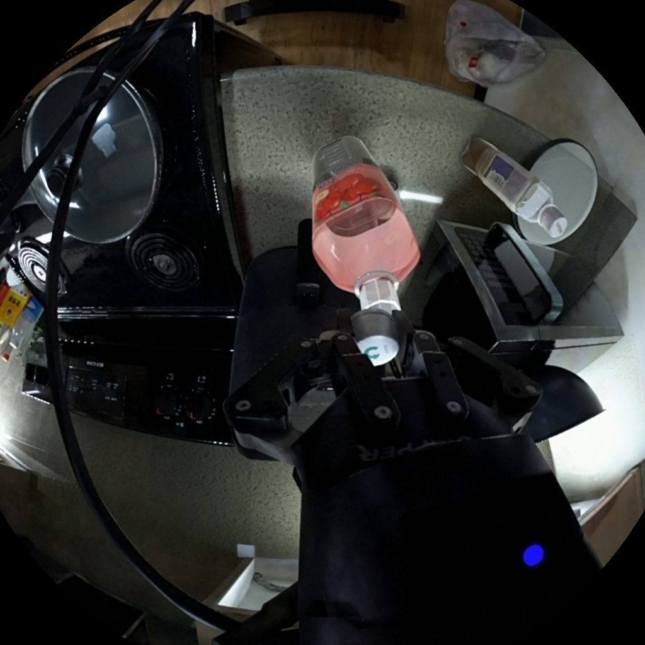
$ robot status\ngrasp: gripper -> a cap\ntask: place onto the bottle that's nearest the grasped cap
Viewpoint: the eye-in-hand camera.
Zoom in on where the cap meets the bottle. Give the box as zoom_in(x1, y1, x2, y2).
zoom_in(310, 240, 440, 370)
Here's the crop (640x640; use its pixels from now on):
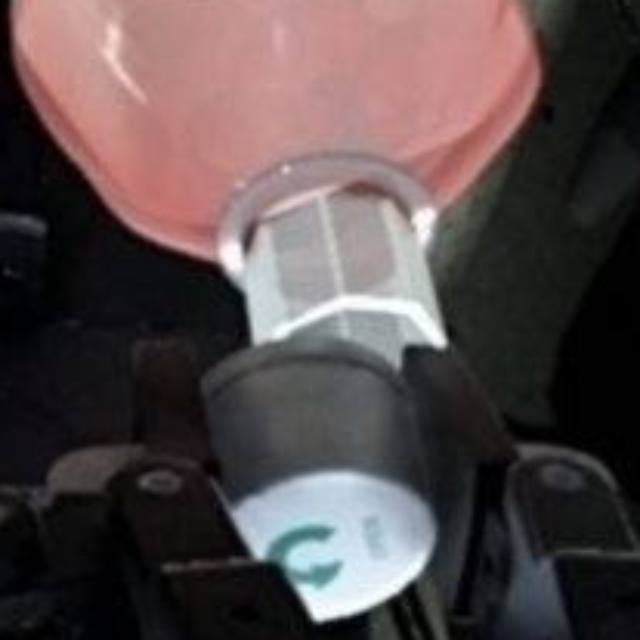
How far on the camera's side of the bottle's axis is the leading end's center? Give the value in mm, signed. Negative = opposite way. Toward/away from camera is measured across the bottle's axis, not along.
-3.2
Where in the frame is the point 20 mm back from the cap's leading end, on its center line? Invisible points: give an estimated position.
(318, 533)
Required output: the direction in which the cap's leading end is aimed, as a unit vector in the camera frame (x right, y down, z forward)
[0.00, -0.71, 0.71]
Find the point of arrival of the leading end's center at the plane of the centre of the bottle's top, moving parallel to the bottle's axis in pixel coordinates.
(292, 384)
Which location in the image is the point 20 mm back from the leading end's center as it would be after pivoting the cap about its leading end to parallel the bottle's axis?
(317, 548)
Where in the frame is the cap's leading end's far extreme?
(312, 492)
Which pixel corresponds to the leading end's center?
(297, 418)
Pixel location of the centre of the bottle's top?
(352, 359)
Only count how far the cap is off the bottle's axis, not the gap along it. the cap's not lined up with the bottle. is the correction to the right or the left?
to the right
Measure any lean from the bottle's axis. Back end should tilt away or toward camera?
away
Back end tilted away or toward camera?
toward
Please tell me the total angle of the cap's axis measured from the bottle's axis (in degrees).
10°
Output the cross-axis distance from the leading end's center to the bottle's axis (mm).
9.3 mm
